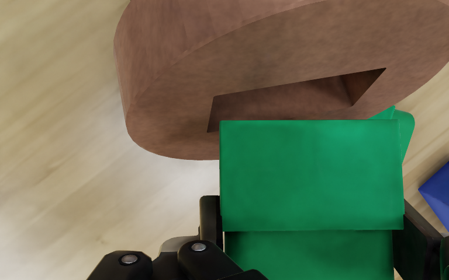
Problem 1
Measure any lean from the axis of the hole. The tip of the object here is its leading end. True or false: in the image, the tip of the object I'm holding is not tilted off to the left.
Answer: True
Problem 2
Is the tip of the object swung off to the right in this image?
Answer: Yes.
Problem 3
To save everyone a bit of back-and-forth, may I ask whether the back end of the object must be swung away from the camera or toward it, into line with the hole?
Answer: Toward
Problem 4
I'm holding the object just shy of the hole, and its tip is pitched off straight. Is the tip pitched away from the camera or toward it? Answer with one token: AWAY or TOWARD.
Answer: TOWARD
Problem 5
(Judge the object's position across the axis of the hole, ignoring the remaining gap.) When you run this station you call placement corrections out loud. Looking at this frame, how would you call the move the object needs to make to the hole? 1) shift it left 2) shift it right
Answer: 1
